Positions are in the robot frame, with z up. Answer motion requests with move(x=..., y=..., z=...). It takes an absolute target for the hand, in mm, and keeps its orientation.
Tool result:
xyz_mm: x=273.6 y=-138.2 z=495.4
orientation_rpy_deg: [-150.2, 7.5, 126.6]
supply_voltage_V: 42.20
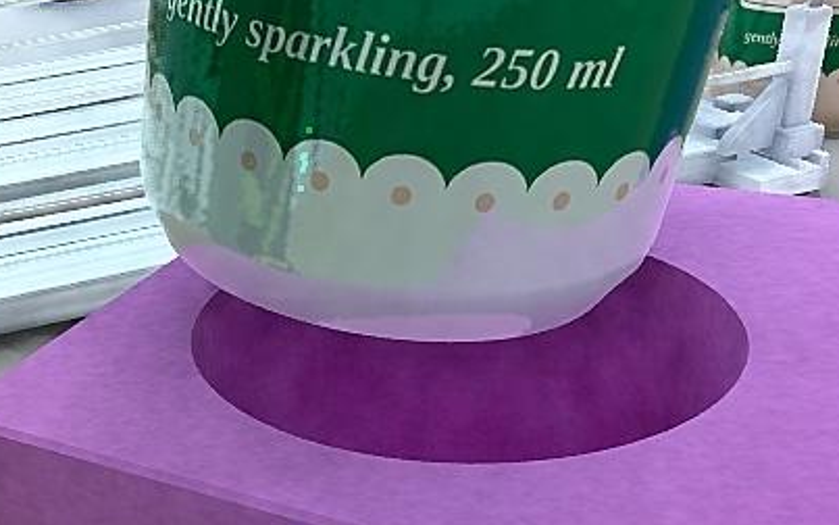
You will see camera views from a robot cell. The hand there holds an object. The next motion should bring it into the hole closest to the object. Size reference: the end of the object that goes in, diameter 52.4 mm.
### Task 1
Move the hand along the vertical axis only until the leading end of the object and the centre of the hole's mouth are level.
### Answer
move(x=273.6, y=-138.2, z=488.7)
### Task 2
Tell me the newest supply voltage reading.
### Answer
42.20 V
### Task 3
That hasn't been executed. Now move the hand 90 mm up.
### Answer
move(x=273.6, y=-138.2, z=585.4)
